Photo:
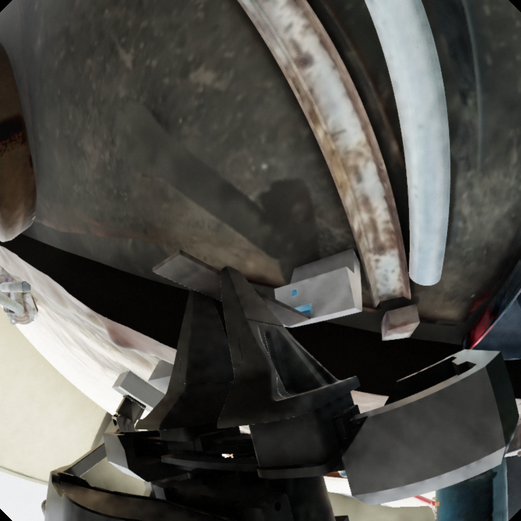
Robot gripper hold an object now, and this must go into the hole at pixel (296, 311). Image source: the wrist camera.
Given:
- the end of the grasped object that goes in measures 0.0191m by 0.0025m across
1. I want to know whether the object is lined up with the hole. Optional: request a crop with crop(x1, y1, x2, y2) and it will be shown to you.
crop(240, 280, 340, 380)
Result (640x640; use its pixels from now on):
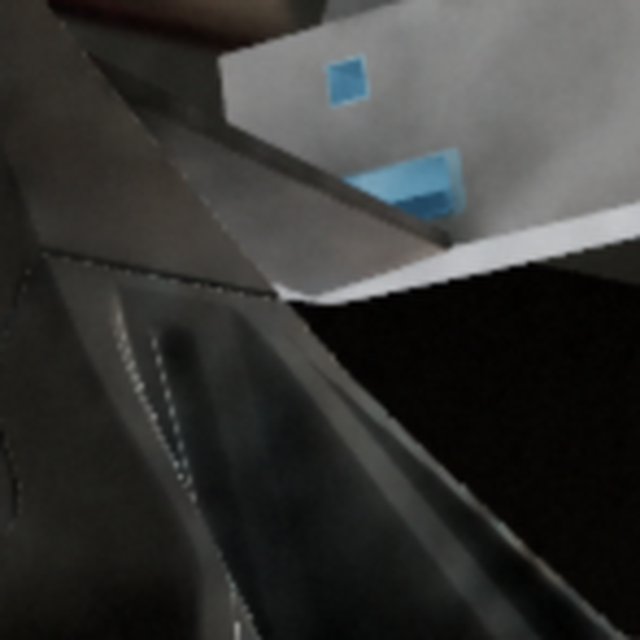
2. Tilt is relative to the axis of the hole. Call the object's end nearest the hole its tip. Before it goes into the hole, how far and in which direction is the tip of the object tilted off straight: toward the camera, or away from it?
4° toward the camera
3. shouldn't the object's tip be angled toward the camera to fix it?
no
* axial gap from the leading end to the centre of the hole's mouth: 2.8 mm
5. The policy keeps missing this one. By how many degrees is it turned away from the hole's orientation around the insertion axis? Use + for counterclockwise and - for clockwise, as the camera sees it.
8°
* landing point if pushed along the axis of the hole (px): [393, 270]
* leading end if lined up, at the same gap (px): [352, 201]
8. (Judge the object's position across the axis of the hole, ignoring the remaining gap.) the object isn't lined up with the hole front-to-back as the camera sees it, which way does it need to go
back, away from the camera
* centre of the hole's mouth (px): [363, 203]
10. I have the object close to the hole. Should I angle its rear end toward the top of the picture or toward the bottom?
Bottom
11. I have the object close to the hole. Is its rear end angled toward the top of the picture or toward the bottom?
Top
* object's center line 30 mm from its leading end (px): [244, 208]
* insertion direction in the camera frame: [0.59, 0.28, 0.76]
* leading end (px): [382, 268]
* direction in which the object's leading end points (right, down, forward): [0.60, 0.40, 0.69]
